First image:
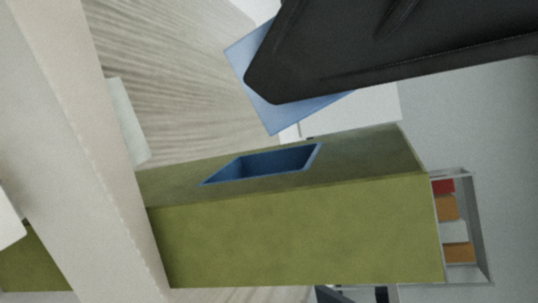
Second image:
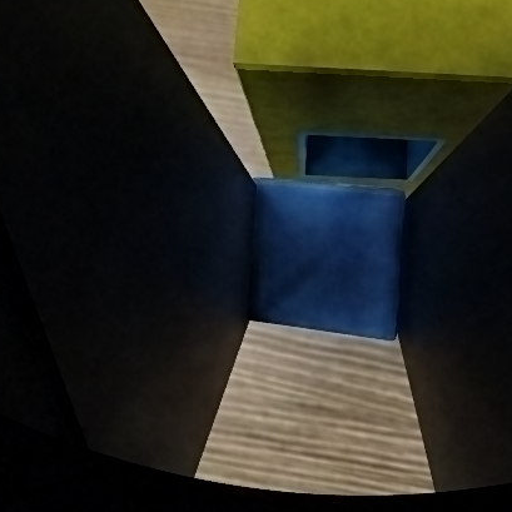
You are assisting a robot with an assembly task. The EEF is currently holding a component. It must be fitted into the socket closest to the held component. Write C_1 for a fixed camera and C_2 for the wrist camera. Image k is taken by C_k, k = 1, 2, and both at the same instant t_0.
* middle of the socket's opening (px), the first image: x=264, y=161
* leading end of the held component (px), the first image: x=317, y=110
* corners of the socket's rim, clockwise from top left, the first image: x=199, y=184, x=239, y=156, x=318, y=142, x=302, y=169
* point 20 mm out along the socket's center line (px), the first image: x=249, y=101
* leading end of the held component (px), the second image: x=334, y=182
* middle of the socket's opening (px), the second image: x=362, y=160
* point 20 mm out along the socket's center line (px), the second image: x=360, y=234
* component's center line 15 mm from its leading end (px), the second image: x=329, y=251
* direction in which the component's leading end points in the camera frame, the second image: [0.07, -0.99, -0.10]
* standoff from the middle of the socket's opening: 12.0 mm
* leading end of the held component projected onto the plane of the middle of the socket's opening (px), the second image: x=337, y=130
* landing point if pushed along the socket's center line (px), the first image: x=324, y=146

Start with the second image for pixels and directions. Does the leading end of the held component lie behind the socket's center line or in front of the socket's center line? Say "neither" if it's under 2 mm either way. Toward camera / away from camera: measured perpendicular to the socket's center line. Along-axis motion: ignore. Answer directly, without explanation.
in front

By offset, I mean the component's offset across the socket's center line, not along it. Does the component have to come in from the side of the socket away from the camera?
No

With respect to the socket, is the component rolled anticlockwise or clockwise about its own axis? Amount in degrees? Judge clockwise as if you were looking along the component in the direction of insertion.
8.5° anticlockwise

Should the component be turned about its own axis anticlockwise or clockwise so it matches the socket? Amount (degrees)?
8.5° clockwise

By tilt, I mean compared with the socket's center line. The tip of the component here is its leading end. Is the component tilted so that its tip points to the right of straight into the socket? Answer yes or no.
yes

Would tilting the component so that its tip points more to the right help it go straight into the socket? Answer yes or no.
no

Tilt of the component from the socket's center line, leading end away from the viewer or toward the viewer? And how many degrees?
15.8° toward

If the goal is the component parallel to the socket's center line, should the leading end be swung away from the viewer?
yes

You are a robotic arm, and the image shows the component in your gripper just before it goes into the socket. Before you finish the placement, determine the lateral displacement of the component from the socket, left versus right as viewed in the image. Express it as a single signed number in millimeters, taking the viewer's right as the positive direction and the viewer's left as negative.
-6.5 mm

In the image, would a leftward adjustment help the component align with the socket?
No

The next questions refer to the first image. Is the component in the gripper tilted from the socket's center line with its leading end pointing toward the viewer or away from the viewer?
toward

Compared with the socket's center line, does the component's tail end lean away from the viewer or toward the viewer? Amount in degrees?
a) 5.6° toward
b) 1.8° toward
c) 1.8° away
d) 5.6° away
d
